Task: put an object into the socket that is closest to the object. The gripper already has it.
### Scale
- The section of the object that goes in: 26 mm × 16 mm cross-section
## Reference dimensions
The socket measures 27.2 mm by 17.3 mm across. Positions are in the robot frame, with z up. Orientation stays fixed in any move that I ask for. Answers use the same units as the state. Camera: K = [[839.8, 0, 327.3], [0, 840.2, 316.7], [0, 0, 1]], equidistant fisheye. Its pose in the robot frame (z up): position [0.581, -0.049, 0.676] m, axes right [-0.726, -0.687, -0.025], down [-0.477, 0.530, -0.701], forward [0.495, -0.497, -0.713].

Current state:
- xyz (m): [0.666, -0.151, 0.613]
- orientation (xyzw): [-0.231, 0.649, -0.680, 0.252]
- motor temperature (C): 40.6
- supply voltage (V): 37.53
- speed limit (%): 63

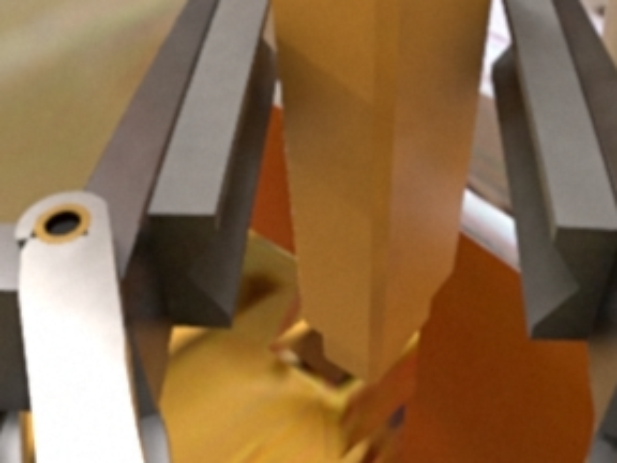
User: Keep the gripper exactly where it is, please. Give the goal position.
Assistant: [0.666, -0.151, 0.613]
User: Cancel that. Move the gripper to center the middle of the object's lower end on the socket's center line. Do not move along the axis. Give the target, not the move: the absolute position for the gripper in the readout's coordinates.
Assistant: [0.678, -0.151, 0.613]
